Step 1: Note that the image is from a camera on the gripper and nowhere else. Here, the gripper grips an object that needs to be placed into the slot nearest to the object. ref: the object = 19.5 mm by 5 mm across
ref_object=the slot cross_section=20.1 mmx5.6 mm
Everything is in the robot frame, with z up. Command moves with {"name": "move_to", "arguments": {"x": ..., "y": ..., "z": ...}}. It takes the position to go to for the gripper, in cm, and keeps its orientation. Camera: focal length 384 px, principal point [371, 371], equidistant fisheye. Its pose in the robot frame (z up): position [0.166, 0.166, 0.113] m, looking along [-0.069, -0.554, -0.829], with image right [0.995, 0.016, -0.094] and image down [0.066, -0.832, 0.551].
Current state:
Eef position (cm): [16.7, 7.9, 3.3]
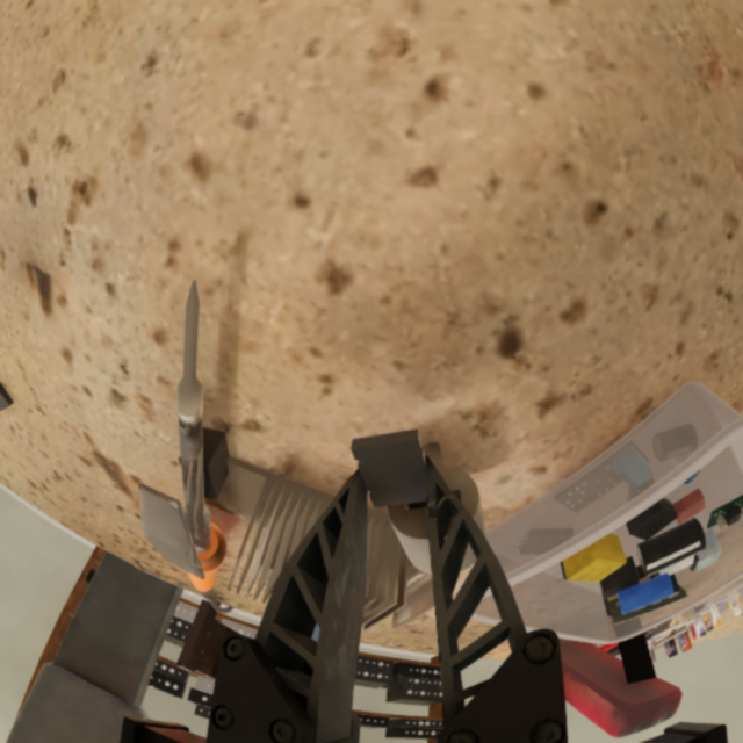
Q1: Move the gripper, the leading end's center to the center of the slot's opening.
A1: {"name": "move_to", "arguments": {"x": 17.7, "y": 7.3, "z": 2.6}}
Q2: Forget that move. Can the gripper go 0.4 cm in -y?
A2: {"name": "move_to", "arguments": {"x": 16.7, "y": 7.5, "z": 3.3}}
